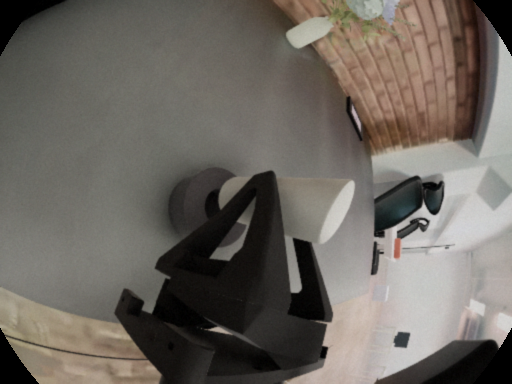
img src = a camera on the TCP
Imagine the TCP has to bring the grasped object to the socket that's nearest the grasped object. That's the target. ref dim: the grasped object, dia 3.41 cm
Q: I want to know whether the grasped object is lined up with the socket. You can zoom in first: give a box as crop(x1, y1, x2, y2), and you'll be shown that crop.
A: crop(170, 100, 400, 330)
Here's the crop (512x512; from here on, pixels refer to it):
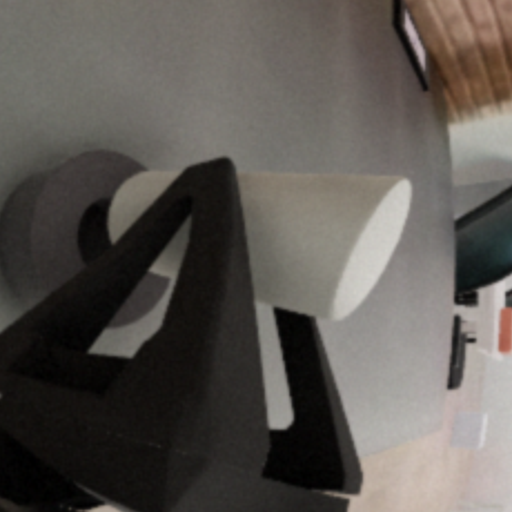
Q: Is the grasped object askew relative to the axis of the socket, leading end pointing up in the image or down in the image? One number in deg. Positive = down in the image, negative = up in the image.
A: -10
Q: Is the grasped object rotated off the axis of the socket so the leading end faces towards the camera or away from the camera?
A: away
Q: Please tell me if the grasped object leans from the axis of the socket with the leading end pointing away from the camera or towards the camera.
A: away
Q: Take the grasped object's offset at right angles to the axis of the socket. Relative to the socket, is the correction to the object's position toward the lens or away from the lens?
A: Away from the lens
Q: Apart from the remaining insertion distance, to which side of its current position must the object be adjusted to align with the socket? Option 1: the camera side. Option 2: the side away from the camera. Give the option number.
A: 2
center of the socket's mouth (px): (113, 238)
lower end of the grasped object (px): (147, 219)
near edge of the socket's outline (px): (77, 242)
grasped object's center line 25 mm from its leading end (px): (196, 227)
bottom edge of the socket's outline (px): (118, 280)
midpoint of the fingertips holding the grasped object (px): (243, 203)
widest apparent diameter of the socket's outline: 84 px
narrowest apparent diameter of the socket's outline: 68 px
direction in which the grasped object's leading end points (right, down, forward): [-0.67, -0.06, 0.74]
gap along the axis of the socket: 32 mm
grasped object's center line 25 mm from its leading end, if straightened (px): (199, 212)
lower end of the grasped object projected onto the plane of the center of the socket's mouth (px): (97, 226)
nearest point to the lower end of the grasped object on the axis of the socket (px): (165, 233)
